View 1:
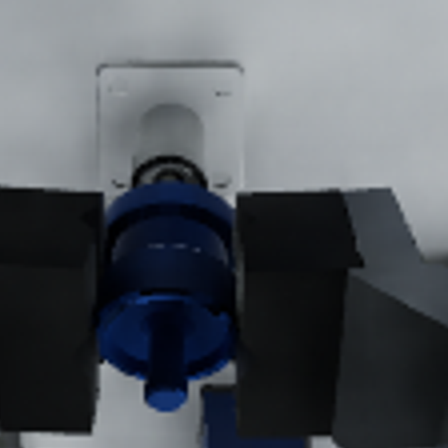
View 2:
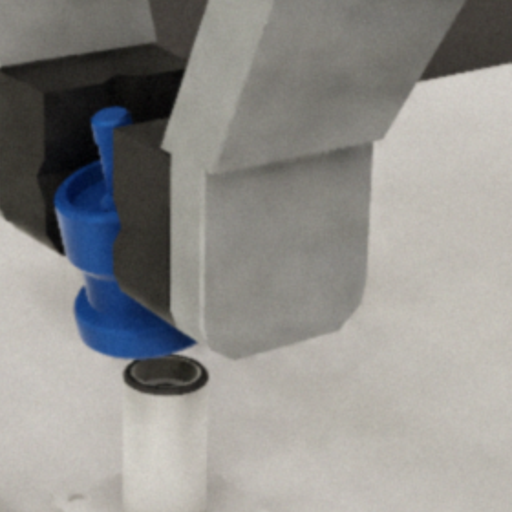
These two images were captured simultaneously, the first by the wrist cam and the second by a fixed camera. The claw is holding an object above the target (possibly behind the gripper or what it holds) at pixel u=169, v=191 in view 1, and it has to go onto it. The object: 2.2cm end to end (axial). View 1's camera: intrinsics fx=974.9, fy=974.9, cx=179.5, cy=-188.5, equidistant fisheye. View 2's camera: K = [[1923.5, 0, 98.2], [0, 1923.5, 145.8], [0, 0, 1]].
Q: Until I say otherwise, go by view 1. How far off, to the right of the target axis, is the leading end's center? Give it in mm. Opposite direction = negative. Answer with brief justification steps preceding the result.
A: Leading end at [170, 232], target at [169, 191]
Gap along the axis ≈ 5.9 mm
Pushed straight on, it lands at [171, 205]
Its miss has a component of 2.5 px right
Scale that way ≈ 9.39 px/mm
Offset = 2.5 / 9.39 = 0.3 mm
Final answer: 0.3

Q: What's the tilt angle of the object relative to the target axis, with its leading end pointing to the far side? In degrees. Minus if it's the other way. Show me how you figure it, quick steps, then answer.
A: If it were straight, the object would be seen about 30° from end-on
It's seen about 42° from end-on
Its rear end leans 42 - 30 = 12° to the far side, so its leading end points to the near side
Final answer: -12

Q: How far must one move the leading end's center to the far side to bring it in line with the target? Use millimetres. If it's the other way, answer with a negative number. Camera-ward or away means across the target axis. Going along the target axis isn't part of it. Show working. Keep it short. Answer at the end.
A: View 1: leading end at [170, 232], target at [169, 191]
View 2: leading end at [153, 320], target at [165, 371]
Let g be the gap along the axis, d the offset away from view 1's camera, and s the offset to the right in view 1
s ≈ 0.3 mm
In view 1 it looks 4.2 mm out along the axis: 0.46 g + 0.89 d = 4.2
In view 2 it looks 4.8 mm out along the axis: 0.9 g - 0.23 d - 0.37 s = 4.8
Solving: g = 5.9 mm, d = 1.7 mm
Final answer: -1.7
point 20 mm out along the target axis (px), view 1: [165, 293]
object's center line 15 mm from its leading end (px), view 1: [166, 339]
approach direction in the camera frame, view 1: [0.01, -0.09, 1.00]
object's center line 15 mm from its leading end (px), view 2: [124, 184]
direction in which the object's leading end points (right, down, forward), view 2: [0.19, 0.89, 0.42]
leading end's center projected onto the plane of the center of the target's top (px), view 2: [152, 376]

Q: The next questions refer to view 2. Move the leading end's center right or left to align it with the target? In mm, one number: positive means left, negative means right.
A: -1.3

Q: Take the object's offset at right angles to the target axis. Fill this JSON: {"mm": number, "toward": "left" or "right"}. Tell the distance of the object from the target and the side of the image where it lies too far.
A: {"mm": 1.3, "toward": "left"}

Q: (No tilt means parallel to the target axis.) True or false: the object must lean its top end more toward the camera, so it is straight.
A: False

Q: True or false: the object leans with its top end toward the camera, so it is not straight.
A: True
